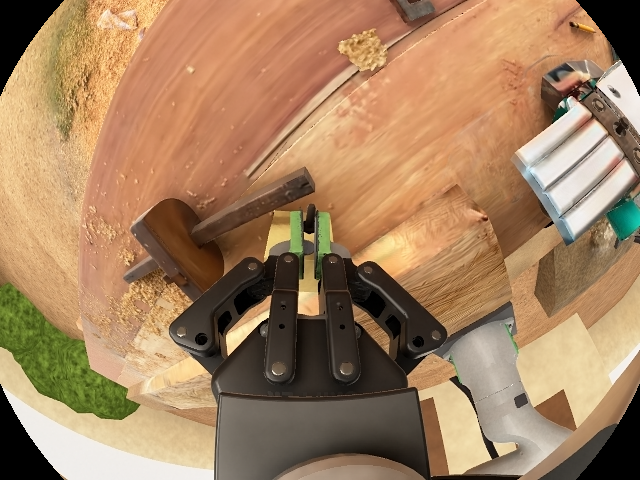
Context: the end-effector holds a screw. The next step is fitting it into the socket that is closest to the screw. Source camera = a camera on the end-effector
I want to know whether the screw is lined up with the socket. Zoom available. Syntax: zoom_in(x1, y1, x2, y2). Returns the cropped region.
zoom_in(260, 160, 380, 280)
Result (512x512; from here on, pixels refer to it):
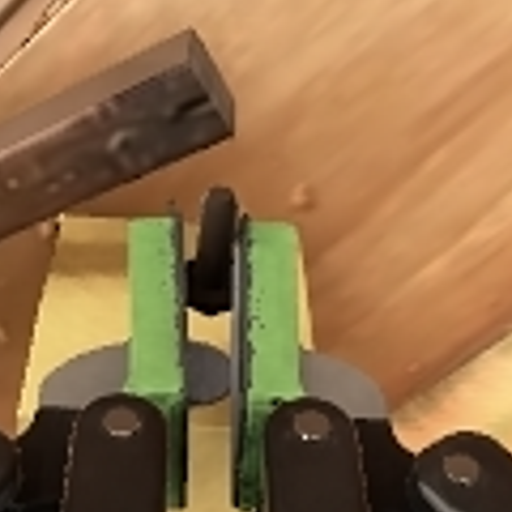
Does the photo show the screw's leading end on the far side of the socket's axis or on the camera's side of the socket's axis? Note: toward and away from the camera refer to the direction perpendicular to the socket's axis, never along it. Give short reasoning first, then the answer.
Leading end at (209, 299), socket at (186, 372)
Gap along the axis ≈ 19.7 mm
Pushed straight in, it lands at (199, 389)
Its miss has a component of 16.2 px towards the camera
Scale that way ≈ 3.76 px/mm
Offset = 16.2 / 3.76 = 4.3 mm
Answer: camera's side
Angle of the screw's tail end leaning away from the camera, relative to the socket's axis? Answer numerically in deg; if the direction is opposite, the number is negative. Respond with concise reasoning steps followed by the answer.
If it were straight, the screw would be seen about 53° from end-on
It's seen about 44° from end-on
Its tail end leans 53 - 44 = 9° towards the camera, so its leading end points away from the camera
Answer: -9
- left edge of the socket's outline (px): (139, 367)
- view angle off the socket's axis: 49°
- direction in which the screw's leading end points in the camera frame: [-0.11, 0.66, 0.75]
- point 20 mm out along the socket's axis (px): (194, 280)
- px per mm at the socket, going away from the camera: 3.7
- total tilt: 10°
